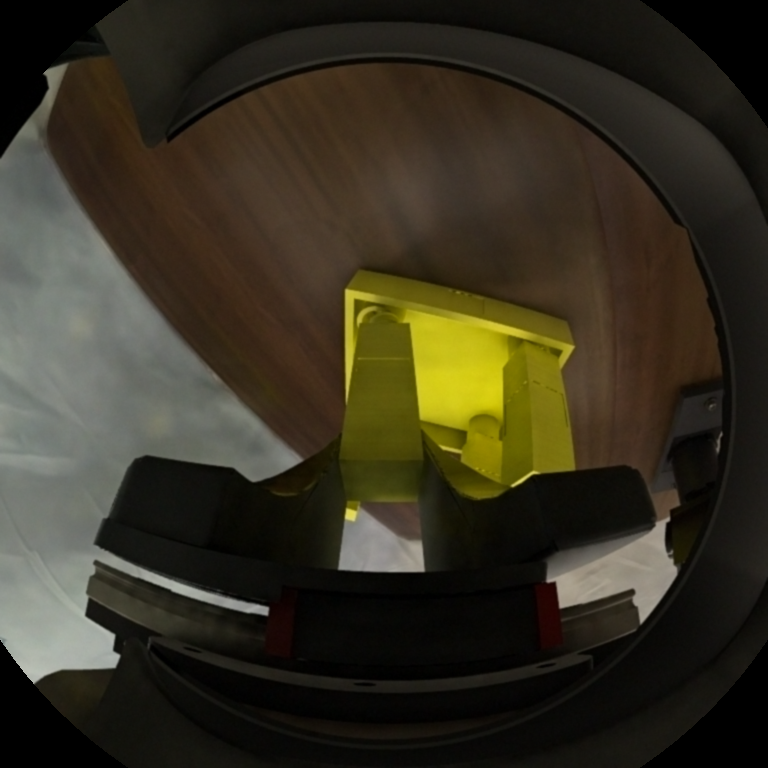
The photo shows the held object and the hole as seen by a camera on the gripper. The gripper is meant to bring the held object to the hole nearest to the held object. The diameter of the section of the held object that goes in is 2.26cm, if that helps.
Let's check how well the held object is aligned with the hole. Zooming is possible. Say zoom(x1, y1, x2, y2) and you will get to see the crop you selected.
zoom(290, 250, 480, 440)
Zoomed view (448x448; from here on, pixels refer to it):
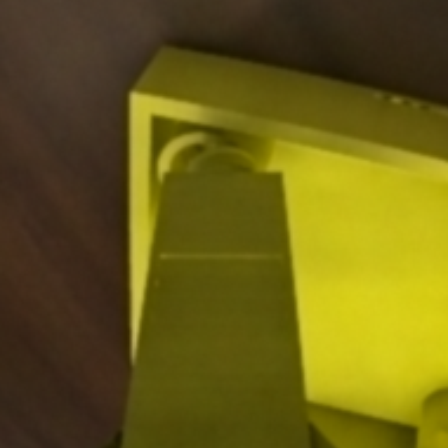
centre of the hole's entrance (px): (208, 177)
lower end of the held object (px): (225, 174)
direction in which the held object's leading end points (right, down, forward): [0.01, -0.63, 0.77]
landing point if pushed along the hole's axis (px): (229, 163)
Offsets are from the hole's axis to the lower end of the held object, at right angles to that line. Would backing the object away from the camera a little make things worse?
No
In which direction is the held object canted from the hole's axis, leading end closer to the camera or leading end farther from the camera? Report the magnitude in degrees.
farther, 12°
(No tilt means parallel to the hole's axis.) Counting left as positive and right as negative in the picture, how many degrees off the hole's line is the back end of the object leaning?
-10°
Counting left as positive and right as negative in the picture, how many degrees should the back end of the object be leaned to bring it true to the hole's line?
10°
